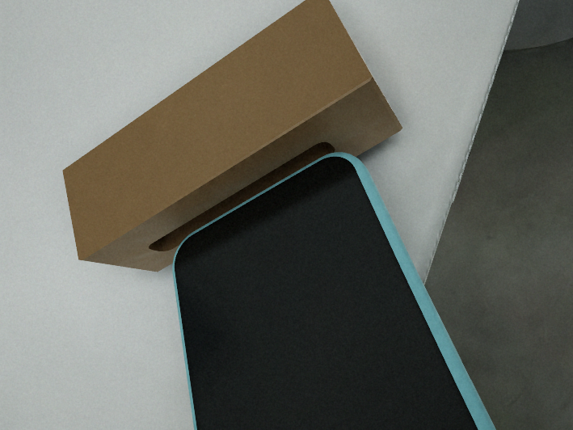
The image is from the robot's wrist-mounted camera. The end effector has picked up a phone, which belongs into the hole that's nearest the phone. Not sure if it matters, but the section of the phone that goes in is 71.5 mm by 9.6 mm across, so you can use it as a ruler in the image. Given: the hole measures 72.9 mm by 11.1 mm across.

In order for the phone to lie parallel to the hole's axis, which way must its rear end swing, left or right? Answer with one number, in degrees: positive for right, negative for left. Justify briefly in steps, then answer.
Leading end at (259, 199)
50 mm back along its center line: (302, 343)
If it were straight, that would be at (315, 347)
The difference has a component of 11.5 px left
At about 3.66 px/mm, that's 11.5 / 3.66 = 3.1 mm
Its rear end leans asin(3.1 / 50) = 4° that way, so its leading end points right
So: 4
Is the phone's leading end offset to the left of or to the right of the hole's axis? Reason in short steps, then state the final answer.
Leading end at (259, 199), hole at (238, 200)
Gap along the axis ≈ 3.0 mm
Pushed straight in, it lands at (256, 191)
Its miss has a component of 20.0 px right
Scale that way ≈ 3.04 px/mm
Offset = 20.0 / 3.04 = 6.6 mm
So: Right
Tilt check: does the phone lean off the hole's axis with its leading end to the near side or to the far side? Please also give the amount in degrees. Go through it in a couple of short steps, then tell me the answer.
If it were straight, the phone would be seen about 64° from end-on
It's seen about 53° from end-on
Its rear end leans 64 - 53 = 11° to the near side, so its leading end points to the far side
So: Far side, 11°
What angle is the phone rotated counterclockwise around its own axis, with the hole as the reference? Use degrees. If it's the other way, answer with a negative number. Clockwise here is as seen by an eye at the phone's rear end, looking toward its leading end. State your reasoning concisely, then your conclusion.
Across its leading end, its midline runs from (187, 241) to (337, 153)
Matched to the hole, that would run from (188, 242) to (336, 151)
So it's rolled about 2° clockwise
So: -2
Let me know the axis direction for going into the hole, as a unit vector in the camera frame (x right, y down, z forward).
[-0.36, -0.84, 0.40]
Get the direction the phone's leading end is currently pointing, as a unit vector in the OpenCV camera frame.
[-0.29, -0.76, 0.58]
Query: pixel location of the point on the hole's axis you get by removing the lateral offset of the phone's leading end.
(241, 208)
